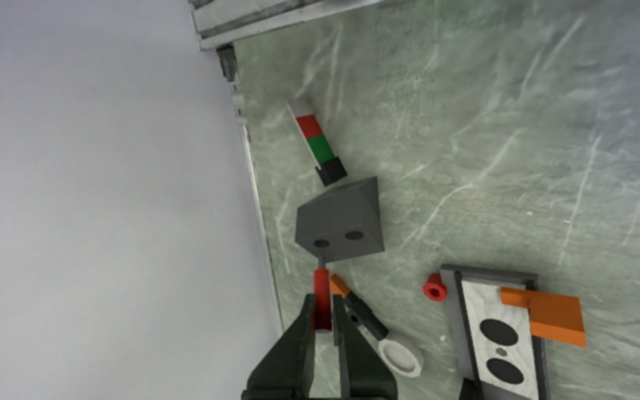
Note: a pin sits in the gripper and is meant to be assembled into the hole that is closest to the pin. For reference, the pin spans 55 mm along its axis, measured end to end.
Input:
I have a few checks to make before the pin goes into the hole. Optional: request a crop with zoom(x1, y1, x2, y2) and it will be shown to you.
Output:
zoom(260, 210, 370, 320)
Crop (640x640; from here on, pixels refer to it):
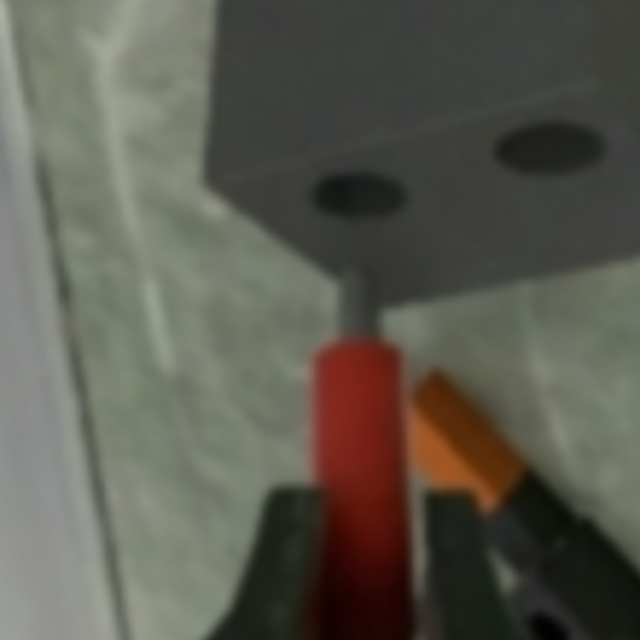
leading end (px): (359, 269)
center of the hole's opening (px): (358, 196)
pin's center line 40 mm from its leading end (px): (362, 570)
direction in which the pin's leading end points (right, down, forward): [-0.01, -0.76, 0.65]
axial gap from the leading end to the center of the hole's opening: 10.4 mm
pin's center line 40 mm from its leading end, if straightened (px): (355, 576)
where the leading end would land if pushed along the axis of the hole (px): (359, 201)
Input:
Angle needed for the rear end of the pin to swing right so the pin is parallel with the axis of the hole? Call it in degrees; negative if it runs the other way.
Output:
-1
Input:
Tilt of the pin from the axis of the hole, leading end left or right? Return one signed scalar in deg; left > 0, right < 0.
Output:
+1
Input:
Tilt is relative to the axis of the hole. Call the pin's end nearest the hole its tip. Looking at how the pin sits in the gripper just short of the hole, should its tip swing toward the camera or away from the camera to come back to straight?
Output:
Its tip should swing 4° toward the camera.
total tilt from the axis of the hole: 4°
